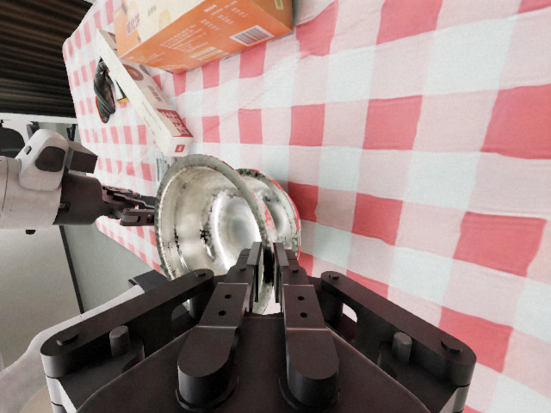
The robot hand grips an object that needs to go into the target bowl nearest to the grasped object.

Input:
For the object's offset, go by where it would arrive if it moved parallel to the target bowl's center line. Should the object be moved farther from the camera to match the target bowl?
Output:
Yes

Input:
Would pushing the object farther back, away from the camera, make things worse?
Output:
No

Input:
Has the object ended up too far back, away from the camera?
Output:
No

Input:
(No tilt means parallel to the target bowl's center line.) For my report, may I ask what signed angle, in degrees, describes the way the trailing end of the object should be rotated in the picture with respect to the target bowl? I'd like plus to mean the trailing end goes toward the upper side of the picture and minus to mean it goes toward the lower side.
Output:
-1.6°

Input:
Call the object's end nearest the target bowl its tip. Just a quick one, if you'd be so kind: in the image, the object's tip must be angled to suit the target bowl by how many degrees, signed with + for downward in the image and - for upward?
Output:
-1.6°

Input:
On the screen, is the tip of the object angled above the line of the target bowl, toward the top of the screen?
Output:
No

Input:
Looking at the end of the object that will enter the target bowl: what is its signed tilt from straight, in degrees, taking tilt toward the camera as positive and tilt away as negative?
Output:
-5.1°
